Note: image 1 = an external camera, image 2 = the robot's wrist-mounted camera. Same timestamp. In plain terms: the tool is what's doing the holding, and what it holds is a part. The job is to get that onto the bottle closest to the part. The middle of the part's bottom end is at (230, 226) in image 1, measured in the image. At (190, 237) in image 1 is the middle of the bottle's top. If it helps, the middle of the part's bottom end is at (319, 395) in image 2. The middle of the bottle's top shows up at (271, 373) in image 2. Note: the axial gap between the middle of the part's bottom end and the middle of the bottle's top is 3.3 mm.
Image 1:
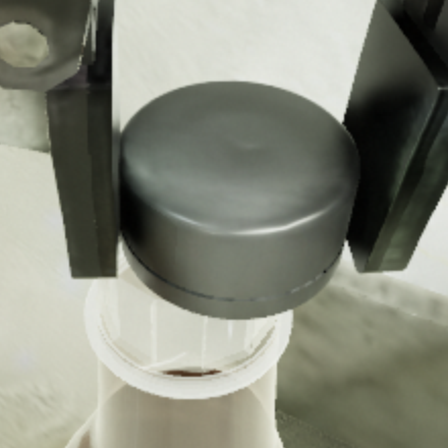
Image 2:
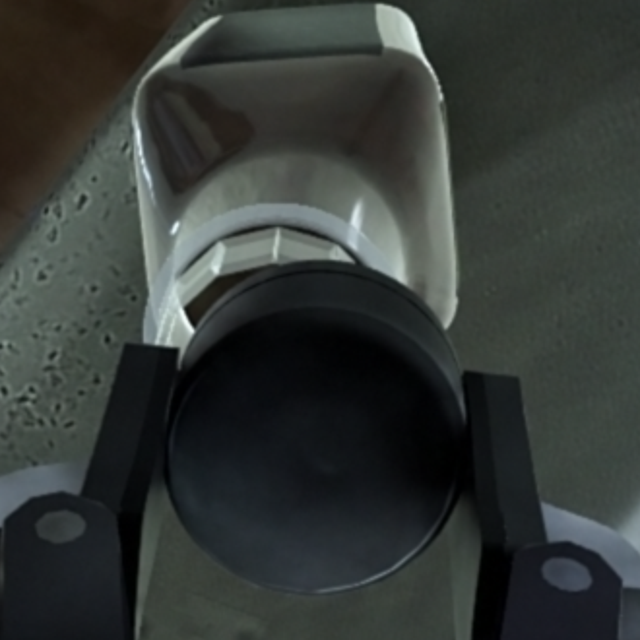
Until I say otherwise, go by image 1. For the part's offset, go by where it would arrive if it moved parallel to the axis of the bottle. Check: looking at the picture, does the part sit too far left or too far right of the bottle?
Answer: Too far right
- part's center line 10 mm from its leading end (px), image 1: (235, 181)
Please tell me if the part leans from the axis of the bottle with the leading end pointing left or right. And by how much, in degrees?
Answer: 1.0° left
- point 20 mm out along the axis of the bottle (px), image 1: (194, 139)
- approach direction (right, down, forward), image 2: [-0.01, -0.10, 0.99]
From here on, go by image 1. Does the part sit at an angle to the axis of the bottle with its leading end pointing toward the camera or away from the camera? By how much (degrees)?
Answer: 5.0° away
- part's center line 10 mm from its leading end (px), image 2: (317, 430)
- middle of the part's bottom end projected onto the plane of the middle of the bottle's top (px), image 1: (229, 240)
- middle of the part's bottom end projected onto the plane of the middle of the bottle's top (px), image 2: (319, 386)
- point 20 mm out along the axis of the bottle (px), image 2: (263, 430)
